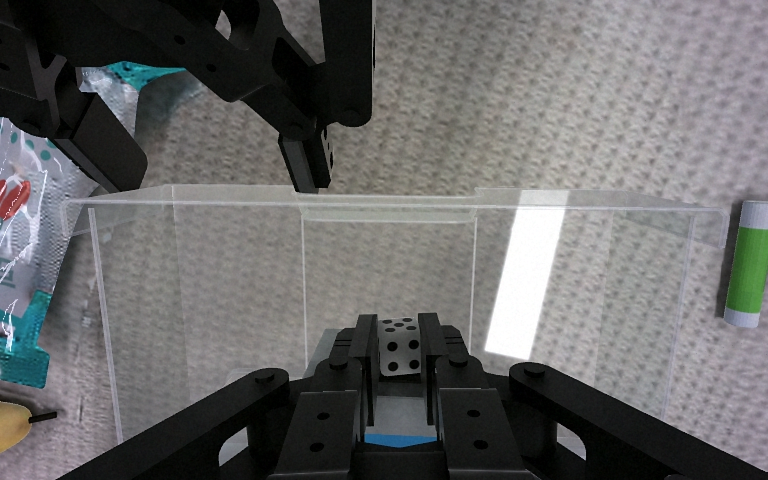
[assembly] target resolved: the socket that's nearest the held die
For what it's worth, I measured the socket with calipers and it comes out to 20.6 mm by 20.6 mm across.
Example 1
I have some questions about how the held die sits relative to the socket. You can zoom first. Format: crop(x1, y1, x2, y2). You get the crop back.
crop(320, 300, 460, 440)
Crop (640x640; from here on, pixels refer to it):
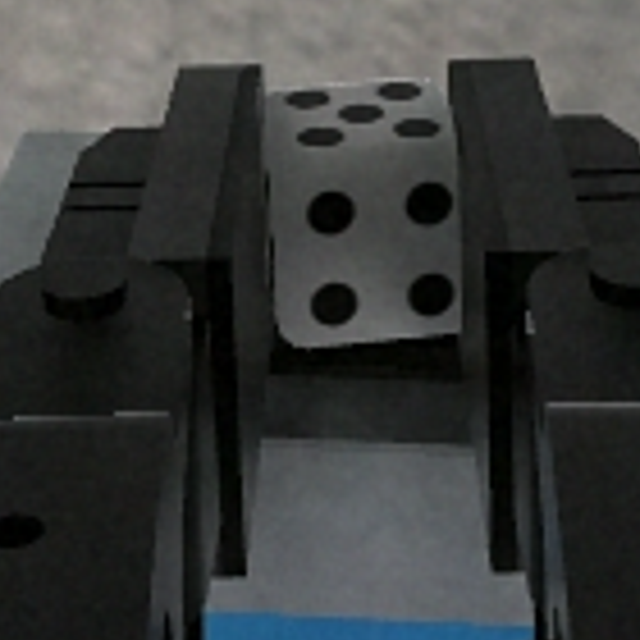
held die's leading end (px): [367, 299]
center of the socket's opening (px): [386, 303]
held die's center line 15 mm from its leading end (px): [361, 123]
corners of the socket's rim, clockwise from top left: [271, 243], [502, 252], [517, 373], [256, 362]
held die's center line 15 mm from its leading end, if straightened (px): [371, 122]
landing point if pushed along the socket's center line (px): [365, 349]
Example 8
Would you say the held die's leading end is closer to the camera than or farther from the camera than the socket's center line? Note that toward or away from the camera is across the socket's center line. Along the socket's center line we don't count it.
closer
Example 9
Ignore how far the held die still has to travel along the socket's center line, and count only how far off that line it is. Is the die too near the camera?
Yes
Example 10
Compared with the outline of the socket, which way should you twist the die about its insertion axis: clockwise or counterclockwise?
Twist it clockwise.
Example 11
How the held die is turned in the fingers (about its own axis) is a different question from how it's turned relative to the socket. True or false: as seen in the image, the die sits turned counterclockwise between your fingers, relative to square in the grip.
True
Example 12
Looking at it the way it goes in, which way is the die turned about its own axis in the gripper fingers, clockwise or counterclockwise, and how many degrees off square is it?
9° counterclockwise
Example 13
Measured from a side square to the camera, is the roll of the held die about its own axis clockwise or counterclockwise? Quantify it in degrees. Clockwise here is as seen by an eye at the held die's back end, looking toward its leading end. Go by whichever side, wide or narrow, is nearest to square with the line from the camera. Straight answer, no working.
counterclockwise, 9°
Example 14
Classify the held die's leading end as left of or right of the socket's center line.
left
